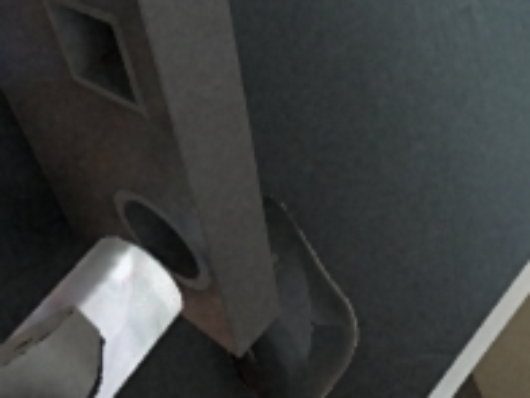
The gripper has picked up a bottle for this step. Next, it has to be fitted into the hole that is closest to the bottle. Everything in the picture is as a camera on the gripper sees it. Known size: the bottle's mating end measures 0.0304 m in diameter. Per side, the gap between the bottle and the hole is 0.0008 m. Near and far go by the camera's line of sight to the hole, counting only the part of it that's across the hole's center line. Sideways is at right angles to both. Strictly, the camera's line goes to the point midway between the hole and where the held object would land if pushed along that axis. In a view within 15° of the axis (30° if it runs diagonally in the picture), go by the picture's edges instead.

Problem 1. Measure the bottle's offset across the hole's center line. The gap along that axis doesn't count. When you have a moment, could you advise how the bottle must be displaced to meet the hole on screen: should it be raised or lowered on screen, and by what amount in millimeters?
Raised, 2.8 mm

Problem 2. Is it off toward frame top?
No

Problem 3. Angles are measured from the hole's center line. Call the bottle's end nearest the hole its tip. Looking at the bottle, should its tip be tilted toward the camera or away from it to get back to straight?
toward

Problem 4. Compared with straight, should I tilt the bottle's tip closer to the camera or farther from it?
Closer to the camera.

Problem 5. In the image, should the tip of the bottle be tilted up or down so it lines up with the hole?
down

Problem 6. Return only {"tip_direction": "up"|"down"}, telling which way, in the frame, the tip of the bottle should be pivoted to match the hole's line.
{"tip_direction": "down"}

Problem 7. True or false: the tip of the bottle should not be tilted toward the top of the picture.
True
